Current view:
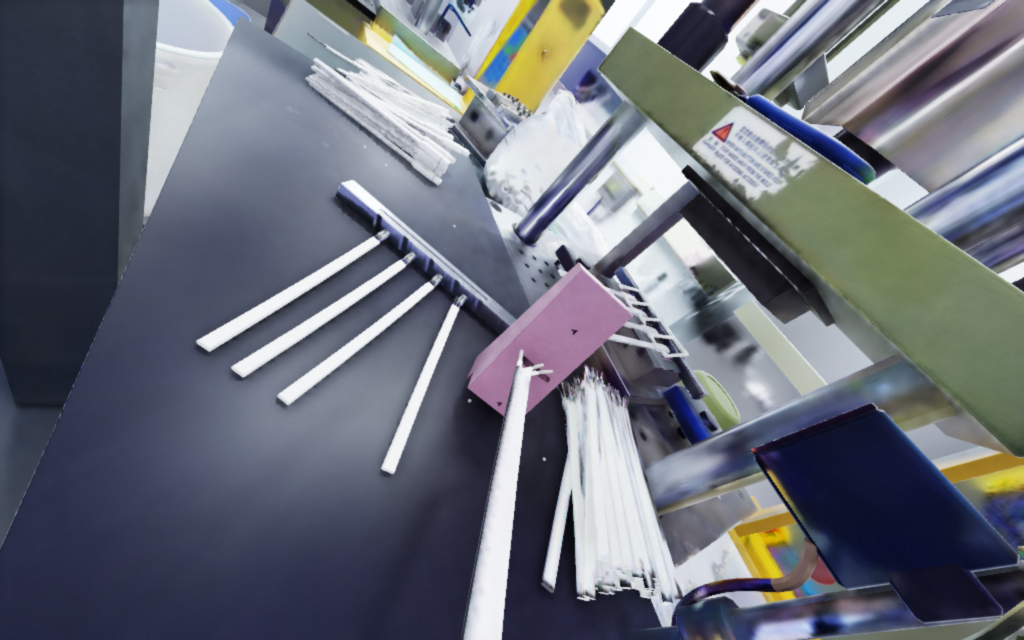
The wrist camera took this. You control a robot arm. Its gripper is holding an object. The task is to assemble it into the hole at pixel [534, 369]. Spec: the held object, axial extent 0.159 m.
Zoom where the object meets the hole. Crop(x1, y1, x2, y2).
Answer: crop(450, 260, 680, 490)
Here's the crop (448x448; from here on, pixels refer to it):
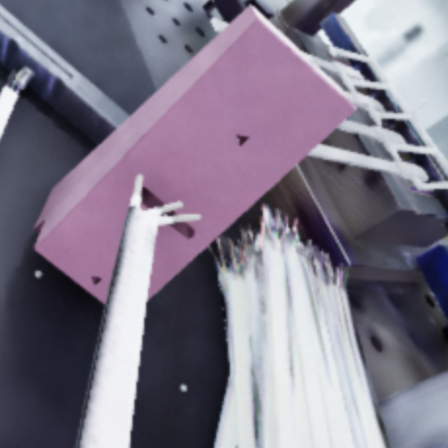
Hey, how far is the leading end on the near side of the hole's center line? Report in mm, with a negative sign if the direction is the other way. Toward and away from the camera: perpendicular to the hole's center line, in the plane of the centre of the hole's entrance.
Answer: +16.5
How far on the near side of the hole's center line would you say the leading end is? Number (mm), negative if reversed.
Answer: +16.5
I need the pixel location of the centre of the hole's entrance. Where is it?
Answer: (165, 213)
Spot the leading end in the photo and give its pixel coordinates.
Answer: (169, 197)
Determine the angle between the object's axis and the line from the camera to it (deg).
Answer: 28 degrees
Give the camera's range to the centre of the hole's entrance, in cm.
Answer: 22.3 cm
